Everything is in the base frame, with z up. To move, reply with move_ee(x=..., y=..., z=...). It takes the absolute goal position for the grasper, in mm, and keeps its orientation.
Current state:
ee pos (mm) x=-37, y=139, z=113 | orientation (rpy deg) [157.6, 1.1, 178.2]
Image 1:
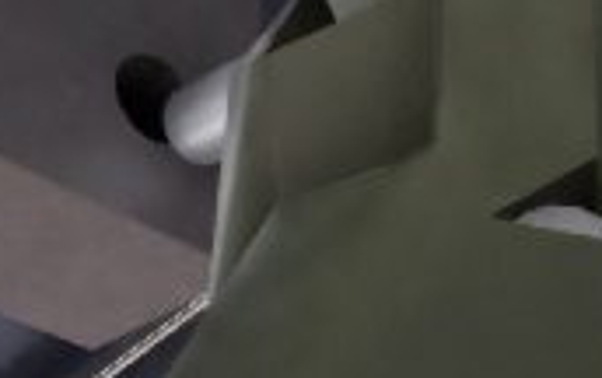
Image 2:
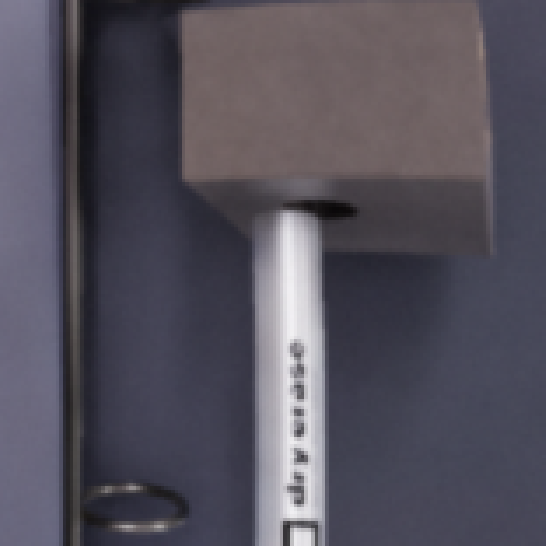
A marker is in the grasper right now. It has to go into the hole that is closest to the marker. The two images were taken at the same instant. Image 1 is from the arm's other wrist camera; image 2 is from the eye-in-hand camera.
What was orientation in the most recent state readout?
[157.6, 1.1, 178.2]
